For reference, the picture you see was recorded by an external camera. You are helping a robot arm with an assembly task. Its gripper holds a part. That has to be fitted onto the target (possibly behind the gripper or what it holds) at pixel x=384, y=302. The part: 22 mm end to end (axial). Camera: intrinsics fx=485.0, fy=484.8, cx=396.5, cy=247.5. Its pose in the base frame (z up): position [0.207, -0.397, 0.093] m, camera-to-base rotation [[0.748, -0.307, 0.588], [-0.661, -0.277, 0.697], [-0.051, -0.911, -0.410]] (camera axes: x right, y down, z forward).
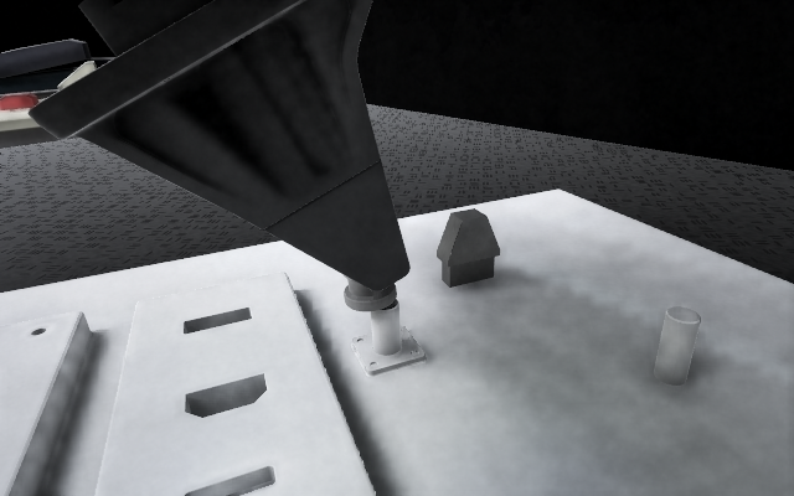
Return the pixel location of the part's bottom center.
(371, 298)

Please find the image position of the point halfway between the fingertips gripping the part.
(381, 267)

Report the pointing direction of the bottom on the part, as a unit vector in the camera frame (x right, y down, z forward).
[0.10, 0.91, 0.41]

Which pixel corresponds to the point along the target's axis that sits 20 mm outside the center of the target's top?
(379, 237)

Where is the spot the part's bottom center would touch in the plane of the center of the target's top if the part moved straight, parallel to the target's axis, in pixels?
(371, 305)

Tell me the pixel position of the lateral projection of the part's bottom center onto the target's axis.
(383, 296)

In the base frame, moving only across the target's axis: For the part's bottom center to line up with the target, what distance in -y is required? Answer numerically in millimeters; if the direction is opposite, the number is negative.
2

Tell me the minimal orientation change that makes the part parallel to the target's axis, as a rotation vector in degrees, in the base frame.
[2, 2, 0]

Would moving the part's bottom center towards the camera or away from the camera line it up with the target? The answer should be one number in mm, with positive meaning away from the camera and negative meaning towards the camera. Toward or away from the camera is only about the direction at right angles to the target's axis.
1

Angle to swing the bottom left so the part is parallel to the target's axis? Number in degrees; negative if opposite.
3

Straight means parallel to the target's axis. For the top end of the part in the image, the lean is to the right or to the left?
left

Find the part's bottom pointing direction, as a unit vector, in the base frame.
[0.04, -0.03, -1.00]

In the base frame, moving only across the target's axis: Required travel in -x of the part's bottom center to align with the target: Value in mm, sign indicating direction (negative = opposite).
-3

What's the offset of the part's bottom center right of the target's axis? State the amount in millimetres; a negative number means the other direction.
-4

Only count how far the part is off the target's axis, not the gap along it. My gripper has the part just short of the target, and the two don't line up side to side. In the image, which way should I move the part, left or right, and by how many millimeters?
Right, 4 mm
